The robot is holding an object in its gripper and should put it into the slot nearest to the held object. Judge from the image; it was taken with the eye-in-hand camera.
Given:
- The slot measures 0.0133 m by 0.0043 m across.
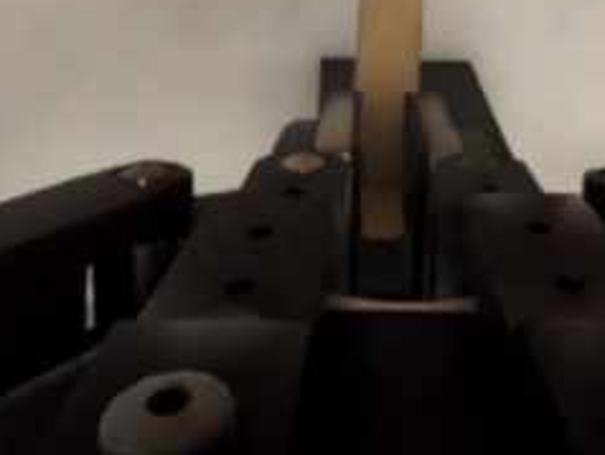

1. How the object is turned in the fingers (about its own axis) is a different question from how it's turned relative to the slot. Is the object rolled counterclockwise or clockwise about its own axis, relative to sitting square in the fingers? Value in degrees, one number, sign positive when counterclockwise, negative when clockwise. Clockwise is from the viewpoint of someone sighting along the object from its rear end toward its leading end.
-1
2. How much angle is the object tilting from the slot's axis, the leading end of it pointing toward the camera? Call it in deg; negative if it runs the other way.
1
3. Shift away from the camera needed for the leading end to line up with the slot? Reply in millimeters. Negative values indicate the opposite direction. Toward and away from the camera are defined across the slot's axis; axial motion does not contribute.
-5
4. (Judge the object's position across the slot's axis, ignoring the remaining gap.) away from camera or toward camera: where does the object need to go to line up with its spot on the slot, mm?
toward camera, 5 mm
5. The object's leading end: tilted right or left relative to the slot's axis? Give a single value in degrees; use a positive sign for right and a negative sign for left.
1
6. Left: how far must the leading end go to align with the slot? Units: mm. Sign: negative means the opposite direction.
-3
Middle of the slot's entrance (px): x=394, y=300
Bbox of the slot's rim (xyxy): [359, 293, 429, 308]
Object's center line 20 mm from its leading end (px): x=385, y=143
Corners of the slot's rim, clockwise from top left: x=359, y=293, x=427, y=293, x=429, y=308, x=359, y=308
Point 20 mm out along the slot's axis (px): x=400, y=210
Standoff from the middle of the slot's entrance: 11 mm
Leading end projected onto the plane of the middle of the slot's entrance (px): x=378, y=283
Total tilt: 1°
